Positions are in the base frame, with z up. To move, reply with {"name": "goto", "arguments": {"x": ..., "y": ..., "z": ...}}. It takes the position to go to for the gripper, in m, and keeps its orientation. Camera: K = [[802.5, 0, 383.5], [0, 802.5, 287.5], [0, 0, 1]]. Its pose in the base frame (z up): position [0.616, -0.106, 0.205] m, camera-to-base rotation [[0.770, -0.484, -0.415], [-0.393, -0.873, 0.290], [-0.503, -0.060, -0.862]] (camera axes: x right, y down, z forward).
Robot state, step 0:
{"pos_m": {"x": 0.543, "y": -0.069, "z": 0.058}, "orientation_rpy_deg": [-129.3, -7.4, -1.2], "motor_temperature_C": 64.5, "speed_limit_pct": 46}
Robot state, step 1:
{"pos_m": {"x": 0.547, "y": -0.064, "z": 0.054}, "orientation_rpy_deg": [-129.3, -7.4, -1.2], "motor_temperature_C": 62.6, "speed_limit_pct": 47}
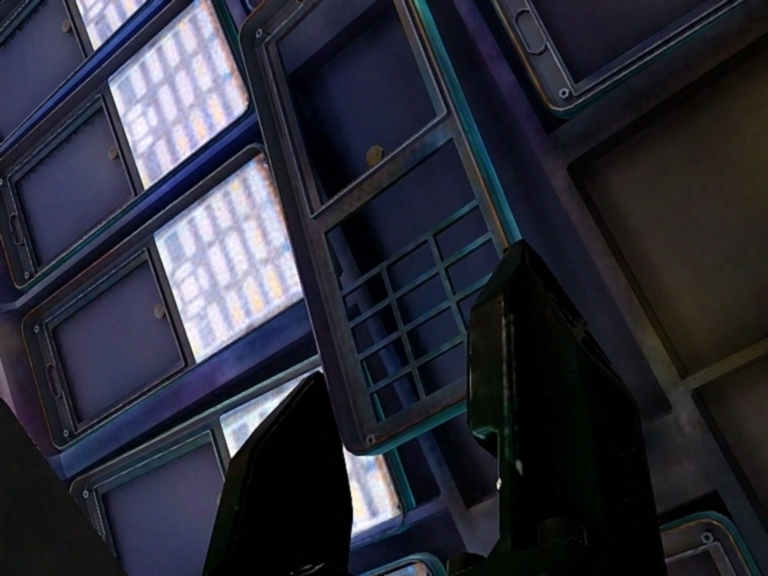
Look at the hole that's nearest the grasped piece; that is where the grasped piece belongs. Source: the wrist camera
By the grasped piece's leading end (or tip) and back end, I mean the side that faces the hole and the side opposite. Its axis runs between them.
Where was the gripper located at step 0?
{"x": 0.543, "y": -0.069, "z": 0.058}
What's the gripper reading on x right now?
0.547
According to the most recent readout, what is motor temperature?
62.6 C
